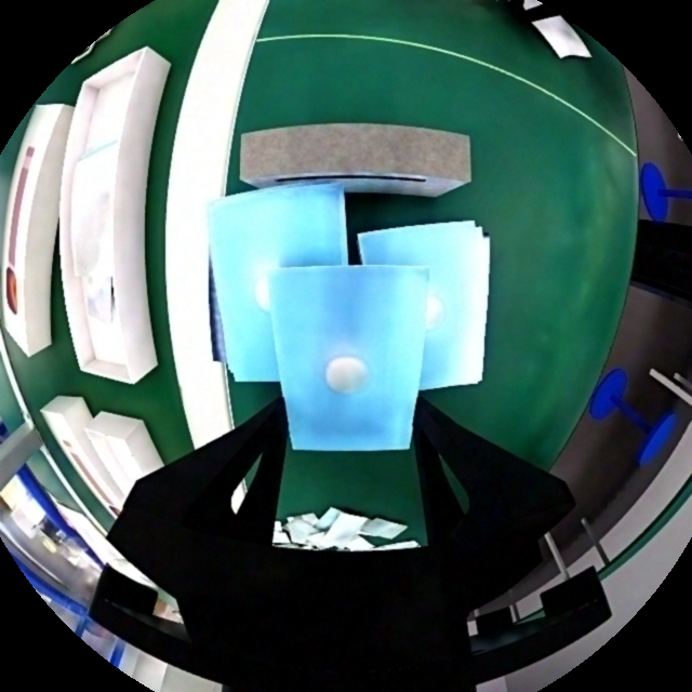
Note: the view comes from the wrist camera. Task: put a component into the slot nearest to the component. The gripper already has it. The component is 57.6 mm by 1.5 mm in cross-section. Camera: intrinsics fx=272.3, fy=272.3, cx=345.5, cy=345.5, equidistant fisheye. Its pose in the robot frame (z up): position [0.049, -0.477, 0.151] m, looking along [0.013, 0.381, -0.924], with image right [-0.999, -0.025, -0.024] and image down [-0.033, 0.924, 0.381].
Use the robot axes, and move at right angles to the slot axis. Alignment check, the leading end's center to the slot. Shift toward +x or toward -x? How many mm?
-x, 0.4 mm

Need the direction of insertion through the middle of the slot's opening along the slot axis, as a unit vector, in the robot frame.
[0.02, -1.00, 0.00]

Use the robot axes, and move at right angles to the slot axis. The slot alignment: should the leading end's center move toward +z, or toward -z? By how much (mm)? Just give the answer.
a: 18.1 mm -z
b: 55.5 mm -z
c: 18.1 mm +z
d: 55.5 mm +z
a

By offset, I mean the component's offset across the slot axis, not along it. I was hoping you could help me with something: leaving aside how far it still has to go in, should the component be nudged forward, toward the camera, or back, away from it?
back

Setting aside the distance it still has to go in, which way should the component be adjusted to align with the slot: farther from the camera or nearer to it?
Farther

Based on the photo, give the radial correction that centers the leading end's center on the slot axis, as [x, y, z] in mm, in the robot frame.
[-0.4, 0.0, -18.1]

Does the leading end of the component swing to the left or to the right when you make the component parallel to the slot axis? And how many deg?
right, 1°

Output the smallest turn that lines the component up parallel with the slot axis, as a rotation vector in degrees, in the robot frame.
[2, 0, -1]

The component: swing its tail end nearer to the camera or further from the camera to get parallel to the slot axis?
nearer
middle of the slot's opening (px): (349, 176)
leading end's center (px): (347, 265)
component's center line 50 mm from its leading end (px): (349, 389)
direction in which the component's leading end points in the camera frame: [-0.02, -0.91, -0.41]
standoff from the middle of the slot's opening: 35.5 mm
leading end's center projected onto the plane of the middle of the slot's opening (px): (347, 165)
